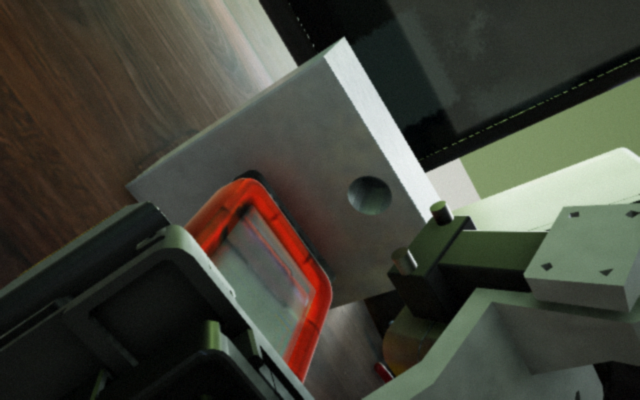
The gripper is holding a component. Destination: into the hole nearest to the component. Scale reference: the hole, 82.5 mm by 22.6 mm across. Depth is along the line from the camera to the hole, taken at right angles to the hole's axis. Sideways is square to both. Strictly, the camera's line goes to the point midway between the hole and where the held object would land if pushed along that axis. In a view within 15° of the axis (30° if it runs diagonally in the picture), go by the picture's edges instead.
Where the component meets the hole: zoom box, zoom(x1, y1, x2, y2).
zoom(150, 70, 430, 350)
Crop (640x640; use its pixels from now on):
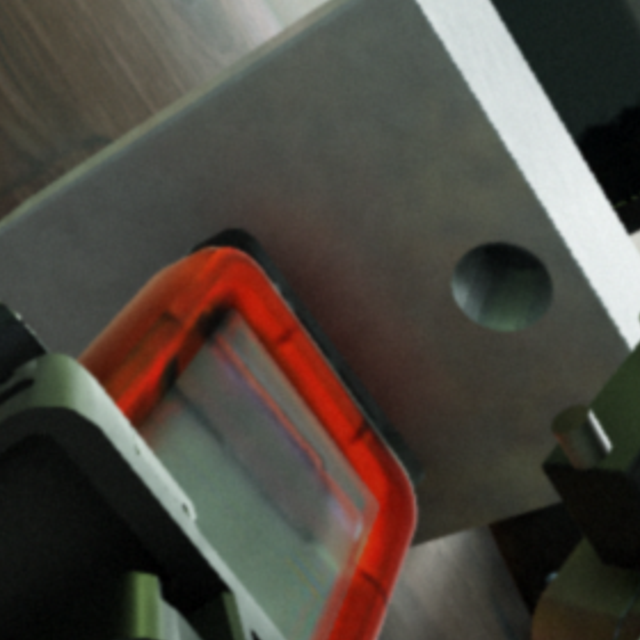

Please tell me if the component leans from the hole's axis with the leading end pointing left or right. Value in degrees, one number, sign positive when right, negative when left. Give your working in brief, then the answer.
Leading end at (304, 380)
30 mm back along its center line: (256, 464)
If it were straight, that would be at (256, 464)
The difference has a component of 0.7 px left
At about 4.87 px/mm, that's 0.7 / 4.87 = 0.1 mm
Its tail end leans asin(0.1 / 30) = 0° that way
=> 0

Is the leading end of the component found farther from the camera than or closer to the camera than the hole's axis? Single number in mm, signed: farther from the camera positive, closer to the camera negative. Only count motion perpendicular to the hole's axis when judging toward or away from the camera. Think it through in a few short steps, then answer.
Leading end at (304, 380), hole at (307, 372)
Gap along the axis ≈ 14.2 mm
Pushed straight in, it lands at (324, 346)
Its miss has a component of 31.0 px closer to the camera
Scale that way ≈ 3.14 px/mm
Offset = 31.0 / 3.14 = 9.9 mm
=> -9.9
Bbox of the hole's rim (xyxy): [173, 220, 433, 503]
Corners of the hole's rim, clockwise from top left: (173, 258), (242, 220), (433, 479), (363, 503)
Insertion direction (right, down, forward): [0.26, -0.51, 0.82]
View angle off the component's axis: 41 degrees
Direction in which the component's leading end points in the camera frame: [0.26, -0.51, 0.82]
